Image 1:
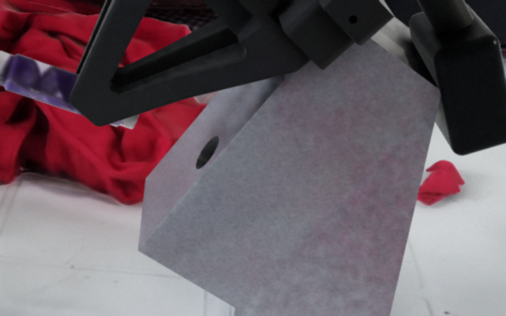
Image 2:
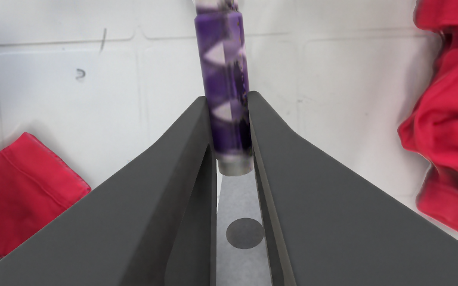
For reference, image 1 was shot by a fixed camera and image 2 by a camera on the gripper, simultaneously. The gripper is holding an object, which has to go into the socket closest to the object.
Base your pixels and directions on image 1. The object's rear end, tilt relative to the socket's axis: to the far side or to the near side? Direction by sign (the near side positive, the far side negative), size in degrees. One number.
-4

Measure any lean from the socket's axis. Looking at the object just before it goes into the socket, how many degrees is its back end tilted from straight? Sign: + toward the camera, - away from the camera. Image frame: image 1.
-4°

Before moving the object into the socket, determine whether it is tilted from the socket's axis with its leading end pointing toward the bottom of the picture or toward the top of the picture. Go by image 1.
Up

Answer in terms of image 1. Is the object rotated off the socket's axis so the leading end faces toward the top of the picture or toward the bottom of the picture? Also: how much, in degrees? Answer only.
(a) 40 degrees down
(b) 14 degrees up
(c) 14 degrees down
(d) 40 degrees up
b

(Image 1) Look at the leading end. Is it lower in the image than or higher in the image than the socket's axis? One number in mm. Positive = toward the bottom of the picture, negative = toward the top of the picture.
2.1

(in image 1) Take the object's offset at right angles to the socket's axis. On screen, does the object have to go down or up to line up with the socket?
Up
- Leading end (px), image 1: [137, 114]
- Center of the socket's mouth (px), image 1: [207, 152]
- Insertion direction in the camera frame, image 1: [0.79, 0.52, 0.33]
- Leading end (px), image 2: [236, 168]
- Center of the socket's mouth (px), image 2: [244, 232]
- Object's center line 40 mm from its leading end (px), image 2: [220, 37]
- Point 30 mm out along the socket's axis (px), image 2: [237, 171]
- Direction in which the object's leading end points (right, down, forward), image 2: [0.12, 0.92, 0.36]
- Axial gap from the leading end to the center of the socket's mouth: 29.3 mm
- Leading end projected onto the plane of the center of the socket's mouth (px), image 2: [243, 228]
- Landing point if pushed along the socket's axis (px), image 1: [204, 157]

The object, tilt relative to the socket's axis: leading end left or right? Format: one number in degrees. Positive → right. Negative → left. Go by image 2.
0
